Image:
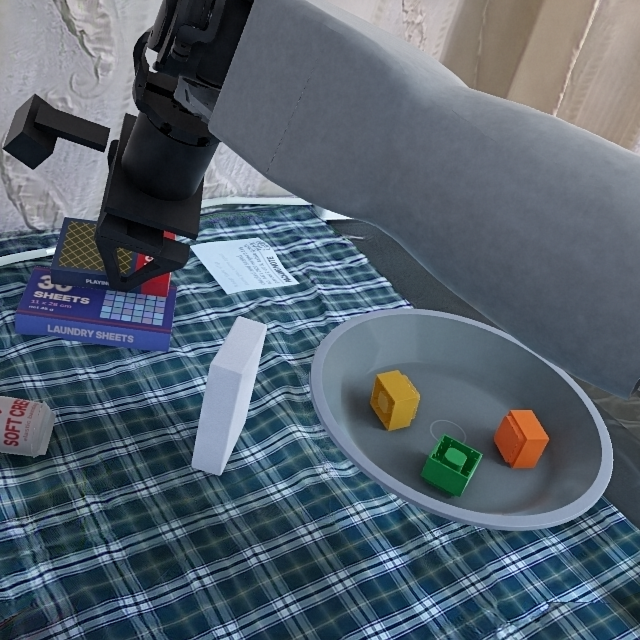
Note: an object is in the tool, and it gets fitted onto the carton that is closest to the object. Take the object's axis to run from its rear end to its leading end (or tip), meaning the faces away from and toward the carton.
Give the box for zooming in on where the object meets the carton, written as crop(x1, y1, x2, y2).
crop(0, 130, 320, 450)
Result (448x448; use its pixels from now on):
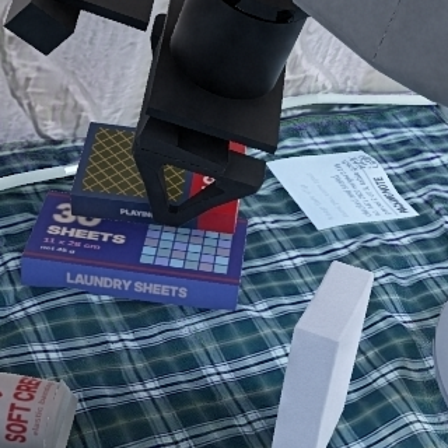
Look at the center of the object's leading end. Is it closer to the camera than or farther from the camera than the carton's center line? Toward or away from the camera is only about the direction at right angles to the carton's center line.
Farther
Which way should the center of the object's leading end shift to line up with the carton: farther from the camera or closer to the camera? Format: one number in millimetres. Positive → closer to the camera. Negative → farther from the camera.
31.8
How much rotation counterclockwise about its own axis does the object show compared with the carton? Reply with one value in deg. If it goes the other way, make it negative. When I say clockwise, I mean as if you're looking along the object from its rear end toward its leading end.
0
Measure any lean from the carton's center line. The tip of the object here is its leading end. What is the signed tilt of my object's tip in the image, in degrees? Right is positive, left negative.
3°
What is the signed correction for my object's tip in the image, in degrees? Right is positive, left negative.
-3°
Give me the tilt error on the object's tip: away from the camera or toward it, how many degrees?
Away from the camera, 13°
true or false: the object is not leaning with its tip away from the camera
false
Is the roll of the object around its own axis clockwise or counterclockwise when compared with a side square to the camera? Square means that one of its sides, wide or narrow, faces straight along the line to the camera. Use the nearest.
Clockwise
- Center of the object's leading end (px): (161, 188)
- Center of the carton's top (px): (141, 236)
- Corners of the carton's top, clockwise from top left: (48, 188), (249, 218), (239, 286), (20, 256)
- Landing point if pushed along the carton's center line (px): (159, 206)
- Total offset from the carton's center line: 32.9 mm
